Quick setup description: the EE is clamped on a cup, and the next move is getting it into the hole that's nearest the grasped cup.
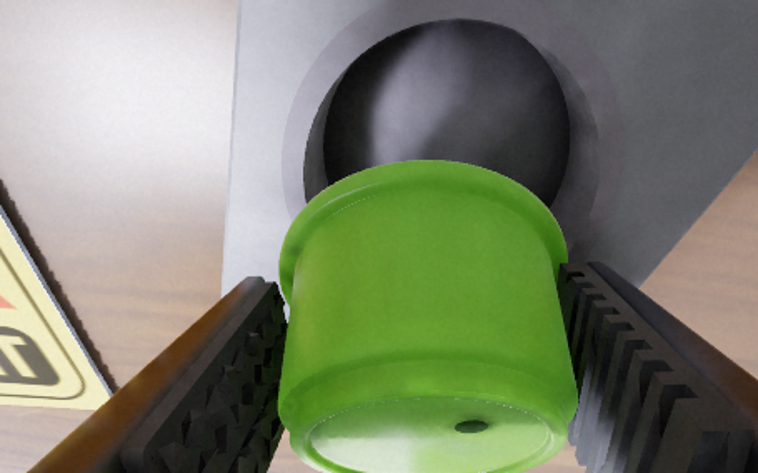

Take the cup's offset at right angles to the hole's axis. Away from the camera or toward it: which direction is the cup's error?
Away from the camera.
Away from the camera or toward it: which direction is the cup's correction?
Toward the camera.
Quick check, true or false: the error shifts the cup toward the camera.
False
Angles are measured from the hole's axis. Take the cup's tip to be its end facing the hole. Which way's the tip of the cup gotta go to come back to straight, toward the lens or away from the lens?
Away
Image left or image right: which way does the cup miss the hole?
Image left
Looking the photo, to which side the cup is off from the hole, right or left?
Left
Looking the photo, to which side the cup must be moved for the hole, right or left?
Right
